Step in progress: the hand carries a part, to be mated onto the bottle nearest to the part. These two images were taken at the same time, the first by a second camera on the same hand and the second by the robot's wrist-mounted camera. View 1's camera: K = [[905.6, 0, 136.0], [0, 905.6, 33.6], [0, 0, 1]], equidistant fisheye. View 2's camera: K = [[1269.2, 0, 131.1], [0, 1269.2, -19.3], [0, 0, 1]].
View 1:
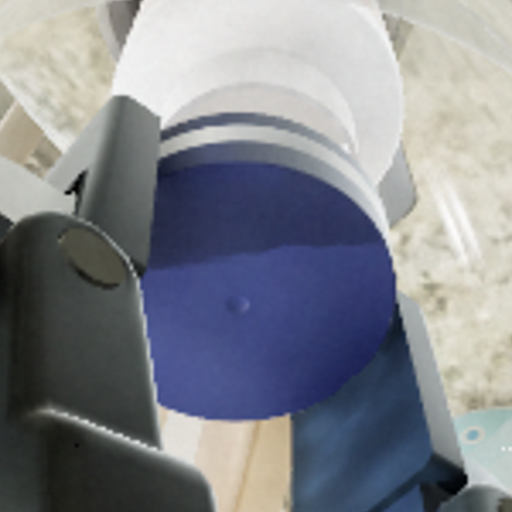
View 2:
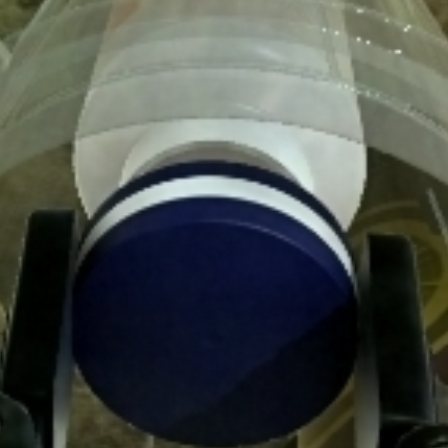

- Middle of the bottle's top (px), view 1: x=254, y=179
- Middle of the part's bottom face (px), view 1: x=237, y=248
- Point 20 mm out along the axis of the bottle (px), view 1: x=250, y=257
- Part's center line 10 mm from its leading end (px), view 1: x=237, y=289
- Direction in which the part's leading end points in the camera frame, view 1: [0.10, -0.30, 0.95]
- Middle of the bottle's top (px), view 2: x=214, y=231
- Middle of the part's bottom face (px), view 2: x=214, y=277
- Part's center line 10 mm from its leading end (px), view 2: x=212, y=323
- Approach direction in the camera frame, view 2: [0.09, -0.34, 0.93]
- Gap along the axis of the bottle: 16.1 mm
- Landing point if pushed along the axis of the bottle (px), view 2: x=218, y=219
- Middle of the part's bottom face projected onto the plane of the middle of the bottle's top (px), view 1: x=242, y=187
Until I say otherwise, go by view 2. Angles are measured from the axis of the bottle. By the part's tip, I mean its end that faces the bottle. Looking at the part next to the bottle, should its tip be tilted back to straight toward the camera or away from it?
Its tip should be tilted back away from the camera.
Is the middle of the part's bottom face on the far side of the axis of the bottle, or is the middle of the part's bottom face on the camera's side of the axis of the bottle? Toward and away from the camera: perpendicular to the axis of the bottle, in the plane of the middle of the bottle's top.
Camera's side
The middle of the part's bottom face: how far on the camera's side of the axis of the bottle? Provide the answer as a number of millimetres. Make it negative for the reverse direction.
2.2
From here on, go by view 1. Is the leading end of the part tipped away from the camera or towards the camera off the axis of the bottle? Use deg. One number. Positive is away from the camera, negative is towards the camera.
4
